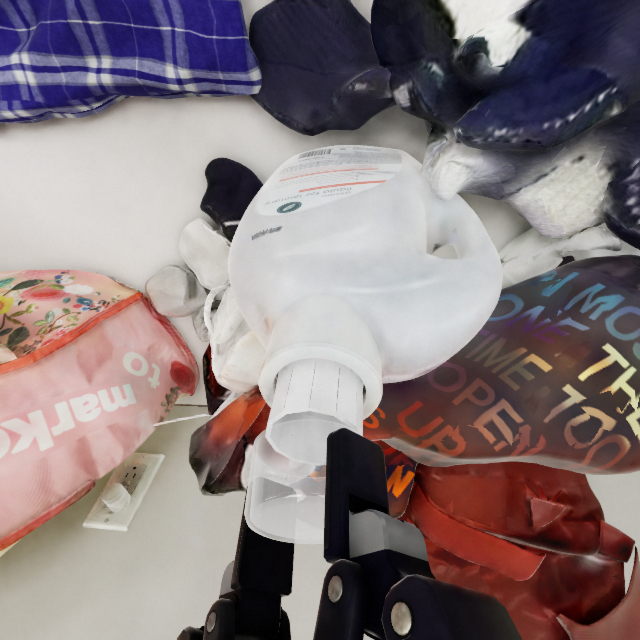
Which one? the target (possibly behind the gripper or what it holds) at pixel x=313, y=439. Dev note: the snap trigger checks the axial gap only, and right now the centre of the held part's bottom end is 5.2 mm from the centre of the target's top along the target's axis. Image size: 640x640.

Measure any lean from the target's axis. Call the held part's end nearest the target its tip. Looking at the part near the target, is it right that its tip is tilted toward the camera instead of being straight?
Yes
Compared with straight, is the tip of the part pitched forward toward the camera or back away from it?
The tip is pitched forward toward the camera.
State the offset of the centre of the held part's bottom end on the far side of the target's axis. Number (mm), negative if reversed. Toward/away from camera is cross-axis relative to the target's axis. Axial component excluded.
0.5
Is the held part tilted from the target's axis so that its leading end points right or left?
left
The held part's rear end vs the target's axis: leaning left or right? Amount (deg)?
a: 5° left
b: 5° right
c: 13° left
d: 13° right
b
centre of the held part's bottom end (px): (311, 451)
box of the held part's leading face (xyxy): [253, 419, 369, 477]
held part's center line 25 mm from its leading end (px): (309, 520)
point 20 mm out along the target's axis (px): (307, 487)
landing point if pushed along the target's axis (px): (313, 440)
